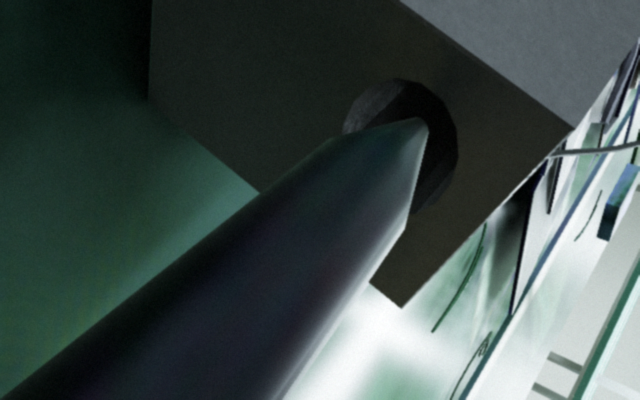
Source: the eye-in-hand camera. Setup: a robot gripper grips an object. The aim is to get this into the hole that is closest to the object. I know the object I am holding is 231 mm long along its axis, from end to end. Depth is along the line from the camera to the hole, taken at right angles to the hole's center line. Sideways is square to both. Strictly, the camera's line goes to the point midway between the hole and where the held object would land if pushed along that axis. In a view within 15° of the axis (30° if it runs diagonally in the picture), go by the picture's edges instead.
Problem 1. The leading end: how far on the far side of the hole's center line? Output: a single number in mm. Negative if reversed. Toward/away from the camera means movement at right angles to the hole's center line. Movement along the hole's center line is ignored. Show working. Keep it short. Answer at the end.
Leading end at (415, 132), hole at (395, 153)
Gap along the axis ≈ 5.3 mm
Pushed straight in, it lands at (429, 117)
Its miss has a component of 49.3 px nearer to the camera
Scale that way ≈ 3.53 px/mm
Offset = 49.3 / 3.53 = 14.0 mm
So: -14.0
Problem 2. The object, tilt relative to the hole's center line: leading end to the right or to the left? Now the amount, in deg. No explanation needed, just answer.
left, 1°
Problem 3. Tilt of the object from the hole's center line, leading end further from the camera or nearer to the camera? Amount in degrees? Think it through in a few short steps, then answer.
Leading end at (415, 132)
50 mm back along its center line: (234, 330)
If it were straight, that would be at (233, 325)
The difference has a component of 2.1 px further from the camera
At about 2.49 px/mm, that's 2.1 / 2.49 = 0.8 mm
Its tail end leans asin(0.8 / 50) = 1° that way, so its leading end points nearer to the camera
So: nearer, 1°
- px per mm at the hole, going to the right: 4.9
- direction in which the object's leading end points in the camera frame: [0.59, -0.61, 0.53]
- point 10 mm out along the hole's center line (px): (368, 181)
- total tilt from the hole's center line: 1°
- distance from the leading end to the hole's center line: 14.0 mm
